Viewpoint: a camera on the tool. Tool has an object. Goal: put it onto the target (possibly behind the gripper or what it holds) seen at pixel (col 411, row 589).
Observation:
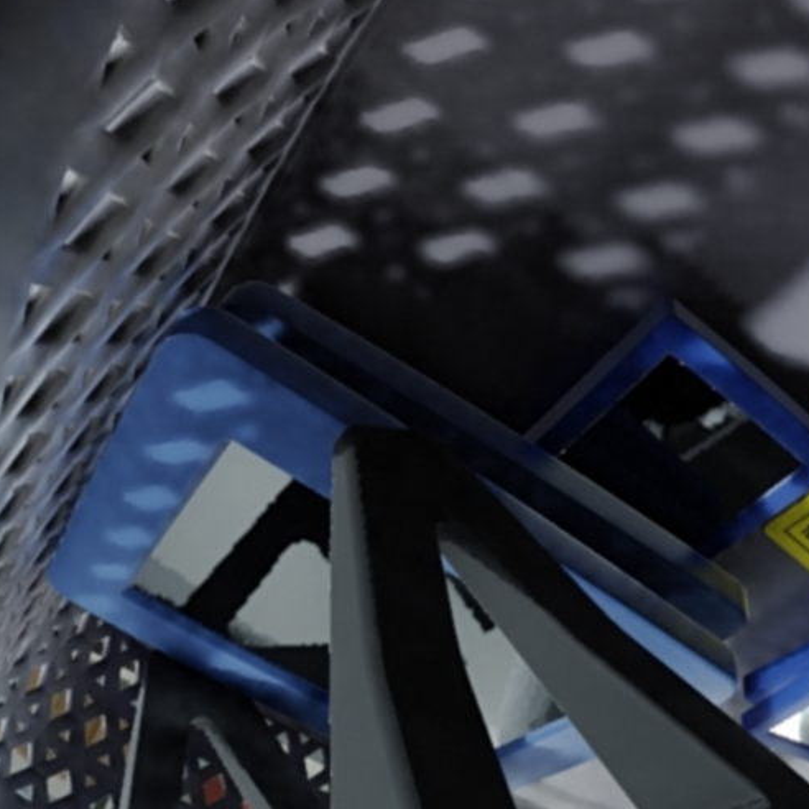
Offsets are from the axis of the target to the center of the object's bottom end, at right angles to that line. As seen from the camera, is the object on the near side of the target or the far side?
near
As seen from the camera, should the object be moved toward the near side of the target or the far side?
far
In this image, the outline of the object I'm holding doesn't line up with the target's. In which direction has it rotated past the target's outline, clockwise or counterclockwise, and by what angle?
Clockwise, 4°.
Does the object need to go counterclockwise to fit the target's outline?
Yes
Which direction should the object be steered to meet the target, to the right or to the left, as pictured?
It should be steered to the right.
